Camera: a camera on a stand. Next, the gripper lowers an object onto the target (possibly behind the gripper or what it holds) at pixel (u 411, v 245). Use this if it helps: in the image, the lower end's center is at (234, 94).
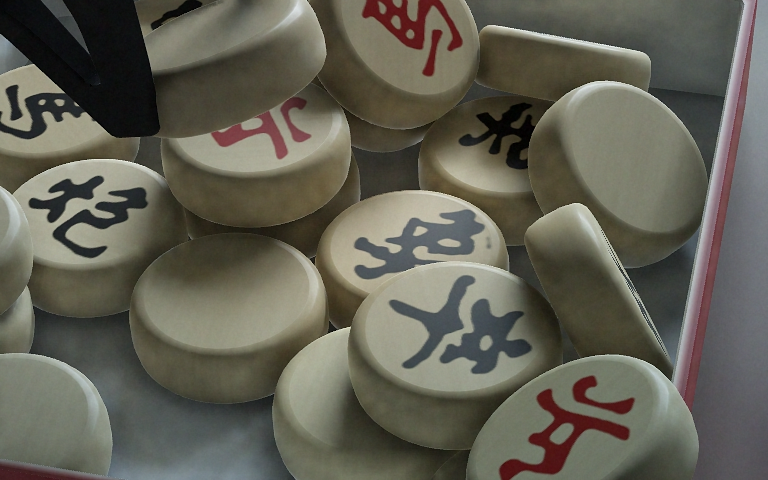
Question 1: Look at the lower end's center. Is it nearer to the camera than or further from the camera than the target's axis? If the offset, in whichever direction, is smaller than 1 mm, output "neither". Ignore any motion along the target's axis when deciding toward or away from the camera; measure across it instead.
further
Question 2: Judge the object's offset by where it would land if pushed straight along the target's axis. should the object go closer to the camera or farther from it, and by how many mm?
closer to the camera, 4 mm
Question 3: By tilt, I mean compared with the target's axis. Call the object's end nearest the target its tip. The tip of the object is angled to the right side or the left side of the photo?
It is angled to the right side.
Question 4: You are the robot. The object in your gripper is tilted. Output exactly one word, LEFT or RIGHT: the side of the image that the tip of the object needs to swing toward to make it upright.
LEFT
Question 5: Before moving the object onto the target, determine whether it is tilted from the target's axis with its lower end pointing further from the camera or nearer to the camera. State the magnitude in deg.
nearer, 17 deg
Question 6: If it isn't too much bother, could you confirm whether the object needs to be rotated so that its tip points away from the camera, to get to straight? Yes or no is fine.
Yes
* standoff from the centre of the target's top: 45 mm
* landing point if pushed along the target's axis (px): (249, 245)
